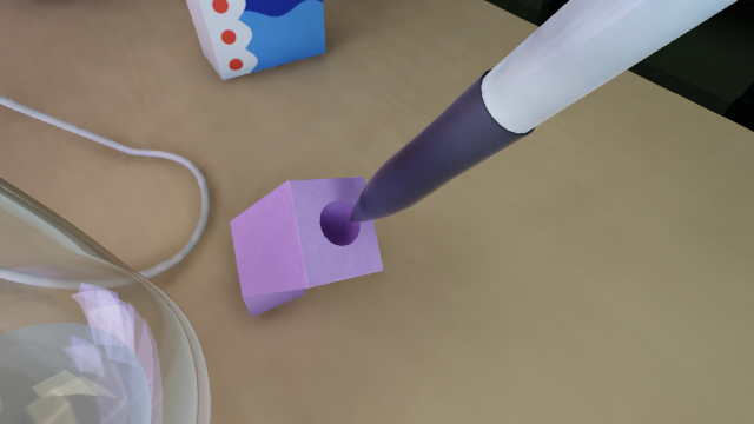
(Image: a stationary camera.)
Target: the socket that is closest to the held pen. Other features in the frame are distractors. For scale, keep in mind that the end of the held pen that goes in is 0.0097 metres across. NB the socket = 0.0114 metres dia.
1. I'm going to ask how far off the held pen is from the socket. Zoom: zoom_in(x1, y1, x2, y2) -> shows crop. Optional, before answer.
zoom_in(300, 130, 460, 290)
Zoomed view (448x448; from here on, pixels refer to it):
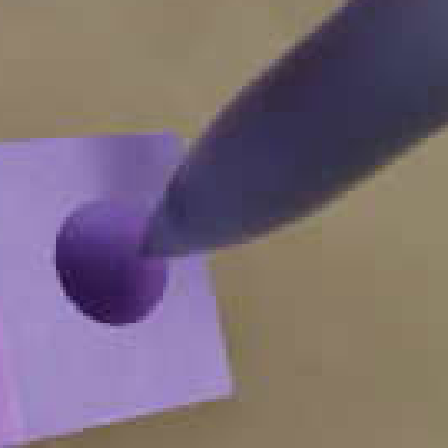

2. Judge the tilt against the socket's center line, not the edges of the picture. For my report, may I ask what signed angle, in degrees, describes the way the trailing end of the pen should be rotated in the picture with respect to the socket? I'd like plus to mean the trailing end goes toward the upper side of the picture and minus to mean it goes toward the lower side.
-8°

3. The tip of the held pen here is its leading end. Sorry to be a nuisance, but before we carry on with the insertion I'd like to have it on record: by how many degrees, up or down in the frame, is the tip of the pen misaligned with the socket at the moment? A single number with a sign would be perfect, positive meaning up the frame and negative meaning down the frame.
-8°

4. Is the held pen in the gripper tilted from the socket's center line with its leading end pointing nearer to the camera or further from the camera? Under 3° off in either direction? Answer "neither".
further
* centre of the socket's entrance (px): (113, 261)
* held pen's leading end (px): (146, 251)
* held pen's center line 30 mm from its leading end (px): (342, 105)
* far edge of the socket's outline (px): (163, 242)
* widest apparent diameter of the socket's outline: 130 px
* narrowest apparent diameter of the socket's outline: 110 px
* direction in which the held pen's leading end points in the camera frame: [-0.45, 0.31, 0.84]
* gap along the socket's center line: 6 mm
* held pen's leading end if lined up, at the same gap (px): (150, 247)
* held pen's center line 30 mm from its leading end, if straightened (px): (398, 155)
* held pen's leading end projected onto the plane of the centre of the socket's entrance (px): (110, 264)
